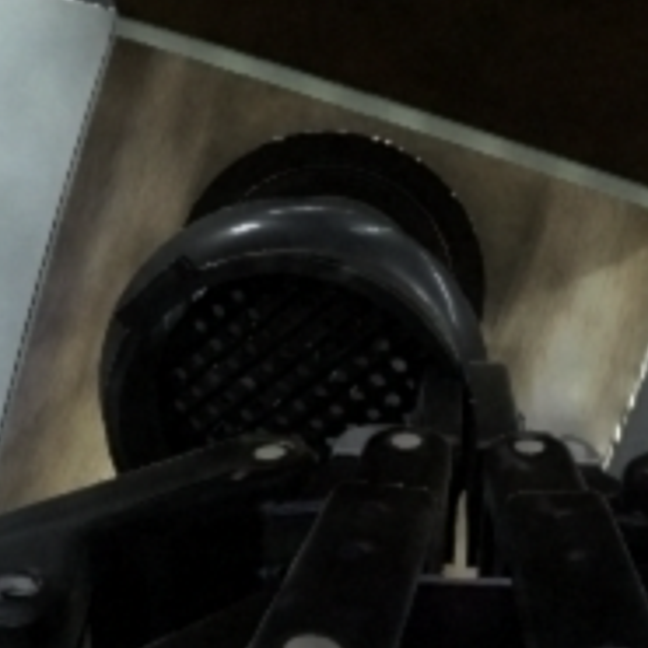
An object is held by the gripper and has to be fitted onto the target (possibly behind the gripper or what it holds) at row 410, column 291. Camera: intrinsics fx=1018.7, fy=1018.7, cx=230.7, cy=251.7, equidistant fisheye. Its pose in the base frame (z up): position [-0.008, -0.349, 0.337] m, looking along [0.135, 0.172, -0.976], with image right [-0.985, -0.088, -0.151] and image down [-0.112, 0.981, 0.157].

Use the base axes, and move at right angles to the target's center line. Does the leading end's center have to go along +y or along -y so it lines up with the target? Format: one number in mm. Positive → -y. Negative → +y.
-6.1
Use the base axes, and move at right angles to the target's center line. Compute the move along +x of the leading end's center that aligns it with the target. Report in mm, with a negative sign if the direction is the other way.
2.8
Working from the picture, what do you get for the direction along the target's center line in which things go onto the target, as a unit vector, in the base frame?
[0.00, 0.00, -1.00]
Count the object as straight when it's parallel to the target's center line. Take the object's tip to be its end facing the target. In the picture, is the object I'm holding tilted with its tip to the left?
No
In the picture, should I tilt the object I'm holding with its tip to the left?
Yes
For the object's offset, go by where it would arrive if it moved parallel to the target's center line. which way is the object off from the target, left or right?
right
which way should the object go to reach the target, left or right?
left
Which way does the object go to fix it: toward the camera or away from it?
Away from the camera, 6.5 mm.
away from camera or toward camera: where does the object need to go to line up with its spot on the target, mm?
away from camera, 6.5 mm
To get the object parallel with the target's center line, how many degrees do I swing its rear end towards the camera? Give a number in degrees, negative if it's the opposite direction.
10
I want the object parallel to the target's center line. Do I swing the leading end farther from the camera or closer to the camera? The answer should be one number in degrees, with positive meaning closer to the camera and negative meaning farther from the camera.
-10
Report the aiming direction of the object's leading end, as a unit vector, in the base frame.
[-0.19, -0.15, -0.97]
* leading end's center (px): [303, 400]
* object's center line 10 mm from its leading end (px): [288, 422]
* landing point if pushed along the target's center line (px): [308, 383]
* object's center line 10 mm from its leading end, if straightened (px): [299, 417]
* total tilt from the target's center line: 14 degrees
